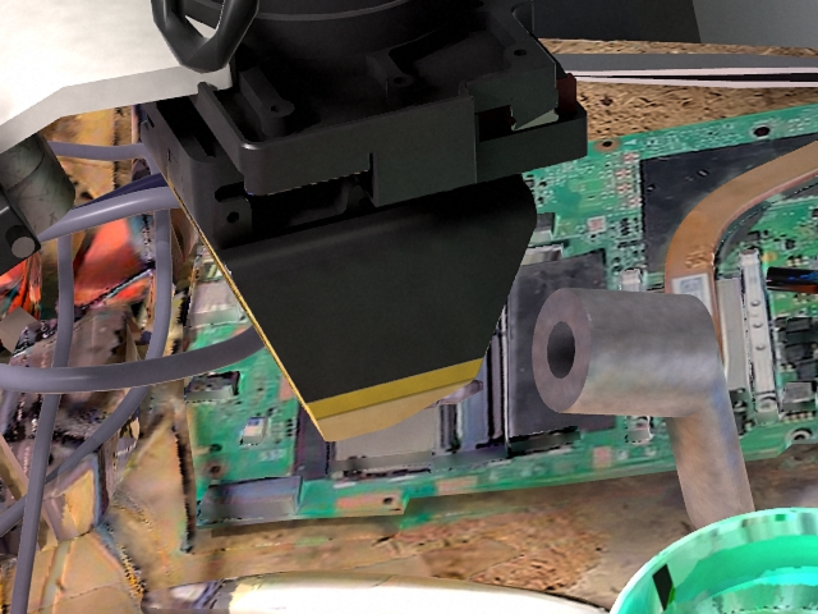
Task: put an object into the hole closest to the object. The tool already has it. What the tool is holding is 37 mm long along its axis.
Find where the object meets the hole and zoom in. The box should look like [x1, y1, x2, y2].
[410, 260, 660, 510]
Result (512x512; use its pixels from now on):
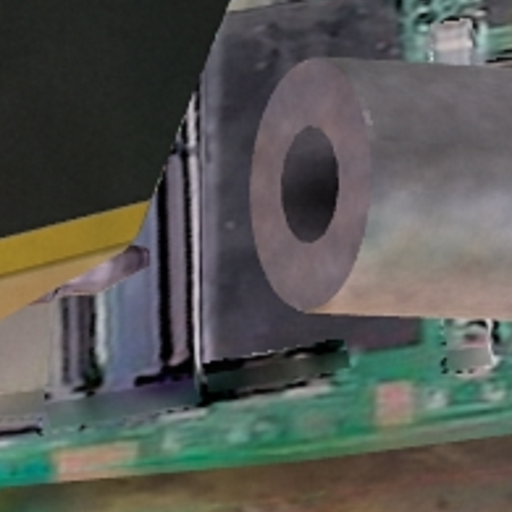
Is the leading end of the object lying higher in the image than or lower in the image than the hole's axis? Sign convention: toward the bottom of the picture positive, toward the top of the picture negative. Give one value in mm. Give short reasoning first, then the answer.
Leading end at (146, 256), hole at (309, 184)
Gap along the axis ≈ 15.4 mm
Pushed straight in, it lands at (283, 262)
Its miss has a component of 79.0 px toward the bottom of the picture
Scale that way ≈ 9.96 px/mm
Offset = 79.0 / 9.96 = 7.9 mm
So: +7.9
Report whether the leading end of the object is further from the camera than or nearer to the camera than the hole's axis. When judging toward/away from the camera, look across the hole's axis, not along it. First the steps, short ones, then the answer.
Leading end at (146, 256), hole at (309, 184)
Gap along the axis ≈ 15.4 mm
Pushed straight in, it lands at (283, 262)
Its miss has a component of 23.1 px further from the camera
Scale that way ≈ 4.77 px/mm
Offset = 23.1 / 4.77 = 4.8 mm
So: further
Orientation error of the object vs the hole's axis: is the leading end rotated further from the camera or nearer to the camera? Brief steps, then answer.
Leading end at (146, 256)
10 mm back along its center line: (53, 268)
If it were straight, that would be at (56, 253)
The difference has a component of 3.7 px further from the camera
At about 4.5 px/mm, that's 3.7 / 4.5 = 0.8 mm
Its back end leans asin(0.8 / 10) = 5° that way, so its leading end points nearer to the camera
So: nearer
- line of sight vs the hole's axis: 62°
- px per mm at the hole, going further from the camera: 4.8
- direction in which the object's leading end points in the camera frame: [0.93, -0.11, 0.36]
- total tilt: 10°
